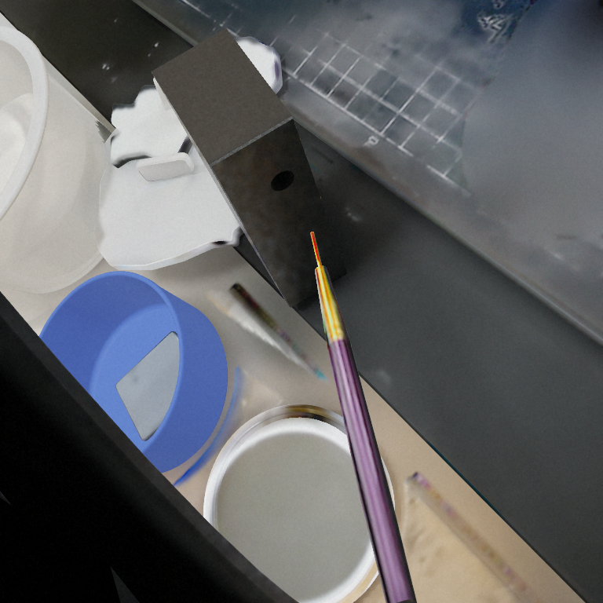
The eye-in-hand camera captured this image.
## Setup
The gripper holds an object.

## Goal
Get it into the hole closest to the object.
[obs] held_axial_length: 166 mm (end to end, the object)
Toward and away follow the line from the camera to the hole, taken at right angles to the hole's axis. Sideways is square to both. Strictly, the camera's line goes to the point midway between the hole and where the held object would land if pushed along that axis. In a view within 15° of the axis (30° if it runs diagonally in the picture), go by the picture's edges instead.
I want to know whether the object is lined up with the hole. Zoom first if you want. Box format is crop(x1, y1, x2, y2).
crop(240, 120, 430, 310)
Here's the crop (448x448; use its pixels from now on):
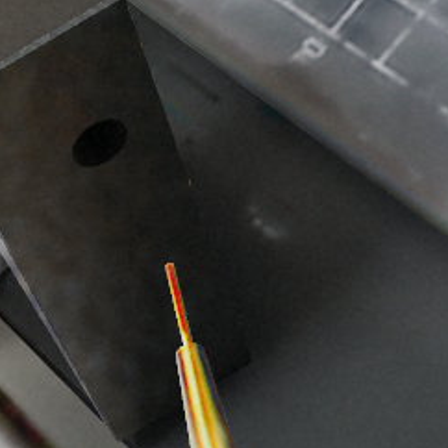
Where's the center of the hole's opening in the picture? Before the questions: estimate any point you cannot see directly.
(100, 143)
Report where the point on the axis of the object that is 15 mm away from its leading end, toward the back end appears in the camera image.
(193, 364)
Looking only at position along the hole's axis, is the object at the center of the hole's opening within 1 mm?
No
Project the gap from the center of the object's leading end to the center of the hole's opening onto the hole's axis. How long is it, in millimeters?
13.8 mm
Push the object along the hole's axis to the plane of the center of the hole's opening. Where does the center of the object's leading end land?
(114, 184)
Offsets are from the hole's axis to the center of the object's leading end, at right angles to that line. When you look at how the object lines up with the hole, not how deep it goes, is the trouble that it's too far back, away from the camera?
Yes
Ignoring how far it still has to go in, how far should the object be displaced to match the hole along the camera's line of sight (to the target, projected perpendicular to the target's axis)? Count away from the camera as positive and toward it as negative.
-7.9 mm
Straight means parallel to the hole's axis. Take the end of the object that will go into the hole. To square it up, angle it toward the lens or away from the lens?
Toward the lens
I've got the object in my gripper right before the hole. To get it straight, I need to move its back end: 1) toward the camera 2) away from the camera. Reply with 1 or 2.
2
